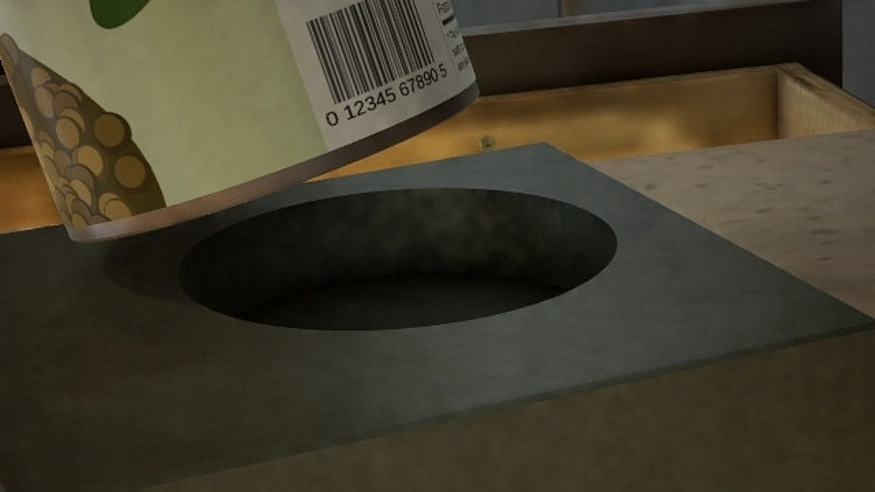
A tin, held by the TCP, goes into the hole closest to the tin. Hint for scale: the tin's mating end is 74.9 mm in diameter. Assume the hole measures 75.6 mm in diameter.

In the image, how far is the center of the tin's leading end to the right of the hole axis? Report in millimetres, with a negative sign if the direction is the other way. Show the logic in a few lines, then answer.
Lower end at [276, 164], hole at [397, 251]
Gap along the axis ≈ 15.3 mm
Pushed straight in, it lands at [284, 248]
Its miss has a component of 111.9 px to the left
Scale that way ≈ 5.76 px/mm
Offset = 111.9 / 5.76 = 19.4 mm
Answer: -19.4
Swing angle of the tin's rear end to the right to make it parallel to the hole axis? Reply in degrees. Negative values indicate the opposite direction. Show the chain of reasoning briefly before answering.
Lower end at [276, 164]
20 mm back along its center line: [236, 55]
If it were straight, that would be at [265, 51]
The difference has a component of 29.5 px to the left
At about 5.89 px/mm, that's 29.5 / 5.89 = 5.0 mm
Its rear end leans asin(5.0 / 20) = 14° that way, so its lower end points to the right
Answer: 14
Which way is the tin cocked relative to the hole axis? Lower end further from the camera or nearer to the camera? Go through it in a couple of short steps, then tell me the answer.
If it were straight, the tin would be seen about 75° from end-on
It's seen about 84° from end-on
Its rear end leans 84 - 75 = 9° further from the camera, so its lower end points nearer to the camera
Answer: Nearer
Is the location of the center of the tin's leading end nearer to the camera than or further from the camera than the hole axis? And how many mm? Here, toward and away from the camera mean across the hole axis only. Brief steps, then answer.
Lower end at [276, 164], hole at [397, 251]
Gap along the axis ≈ 15.3 mm
Pushed straight in, it lands at [284, 248]
Its miss has a component of 13.1 px further from the camera
Scale that way ≈ 1.79 px/mm
Offset = 13.1 / 1.79 = 7.3 mm
Answer: Further, 7.3 mm
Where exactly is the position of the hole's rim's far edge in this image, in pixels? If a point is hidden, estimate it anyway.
[386, 190]
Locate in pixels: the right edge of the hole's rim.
[614, 232]
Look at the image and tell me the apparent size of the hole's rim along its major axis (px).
440 px
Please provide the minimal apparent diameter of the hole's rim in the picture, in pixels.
138 px
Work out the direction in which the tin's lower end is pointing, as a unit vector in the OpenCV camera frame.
[0.32, 0.93, 0.17]
